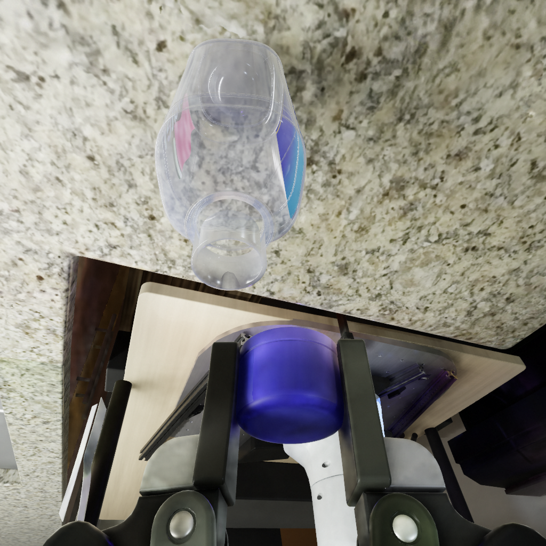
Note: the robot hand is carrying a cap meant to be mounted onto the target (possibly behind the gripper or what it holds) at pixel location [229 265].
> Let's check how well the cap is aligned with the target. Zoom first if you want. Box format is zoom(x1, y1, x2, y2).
zoom(160, 170, 450, 460)
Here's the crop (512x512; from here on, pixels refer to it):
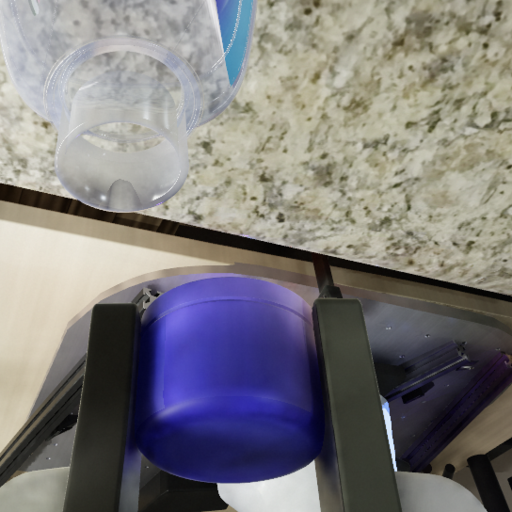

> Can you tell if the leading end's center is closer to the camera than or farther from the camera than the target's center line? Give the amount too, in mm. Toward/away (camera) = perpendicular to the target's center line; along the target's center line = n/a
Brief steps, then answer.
Leading end at (227, 329), target at (122, 167)
Gap along the axis ≈ 26.9 mm
Pushed straight on, it lands at (216, 215)
Its miss has a component of 51.0 px farther from the camera
Scale that way ≈ 3.54 px/mm
Offset = 51.0 / 3.54 = 14.4 mm
=> farther, 14.4 mm

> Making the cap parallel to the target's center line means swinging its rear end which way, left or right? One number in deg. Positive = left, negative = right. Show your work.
Leading end at (227, 329)
20 mm back along its center line: (231, 442)
If it were straight, that would be at (239, 442)
The difference has a component of 7.8 px left
At about 6.52 px/mm, that's 7.8 / 6.52 = 1.2 mm
Its rear end leans asin(1.2 / 20) = 3° that way, so its leading end points right
=> -3

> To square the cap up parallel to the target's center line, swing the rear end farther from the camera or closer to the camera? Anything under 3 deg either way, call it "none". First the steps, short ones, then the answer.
If it were straight, the cap would be seen about 58° from end-on
It's seen about 57° from end-on
Its rear end leans 58 - 57 = 1° closer to the camera, so its leading end points farther from the camera
=> none

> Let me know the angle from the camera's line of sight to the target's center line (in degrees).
43 deg

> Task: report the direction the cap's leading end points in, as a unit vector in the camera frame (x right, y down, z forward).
[0.01, -0.70, 0.72]

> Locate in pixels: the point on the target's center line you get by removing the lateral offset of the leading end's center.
(116, 284)

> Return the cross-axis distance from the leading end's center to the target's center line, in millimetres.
23.3 mm
